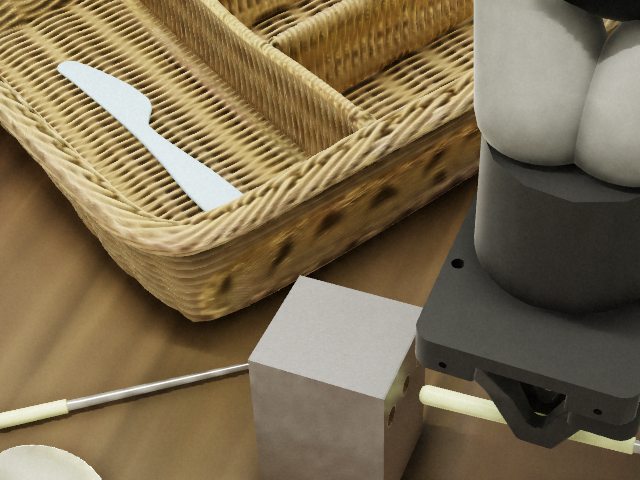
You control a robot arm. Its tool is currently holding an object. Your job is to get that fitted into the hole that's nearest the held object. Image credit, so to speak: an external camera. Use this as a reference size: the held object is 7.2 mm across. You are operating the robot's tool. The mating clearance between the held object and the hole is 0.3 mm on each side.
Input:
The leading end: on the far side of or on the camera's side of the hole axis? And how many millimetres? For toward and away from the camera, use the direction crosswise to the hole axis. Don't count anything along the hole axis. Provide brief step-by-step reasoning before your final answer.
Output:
Leading end at [420, 393], hole at [406, 385]
Gap along the axis ≈ 6.4 mm
Pushed straight in, it lands at [404, 388]
Its miss has a component of 0.7 px towards the camera
Scale that way ≈ 0.55 px/mm
Offset = 0.7 / 0.55 = 1.3 mm
Answer: 1.3 mm to the camera's side

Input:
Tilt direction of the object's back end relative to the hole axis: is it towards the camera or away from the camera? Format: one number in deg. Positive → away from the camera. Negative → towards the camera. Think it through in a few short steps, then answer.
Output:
If it were straight, the object would be seen about 79° from end-on
It's seen about 76° from end-on
Its back end leans 79 - 76 = 3° towards the camera, so its leading end points away from the camera
Answer: -3

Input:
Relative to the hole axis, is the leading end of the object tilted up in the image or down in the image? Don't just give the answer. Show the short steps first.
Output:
Leading end at [420, 393]
50 mm back along its center line: [551, 425]
If it were straight, that would be at [550, 430]
The difference has a component of 5.1 px up in the image
At about 2.77 px/mm, that's 5.1 / 2.77 = 1.8 mm
Its back end leans asin(1.8 / 50) = 2° that way, so its leading end points down in the image
Answer: down

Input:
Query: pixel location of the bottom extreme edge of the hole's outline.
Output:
[403, 395]

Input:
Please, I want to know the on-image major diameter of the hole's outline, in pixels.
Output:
21

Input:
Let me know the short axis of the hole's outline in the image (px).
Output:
4

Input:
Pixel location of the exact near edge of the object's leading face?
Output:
[418, 392]

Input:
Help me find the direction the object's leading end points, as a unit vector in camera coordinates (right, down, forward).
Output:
[-0.92, -0.19, 0.35]

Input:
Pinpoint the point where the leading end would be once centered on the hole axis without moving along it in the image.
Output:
[422, 389]
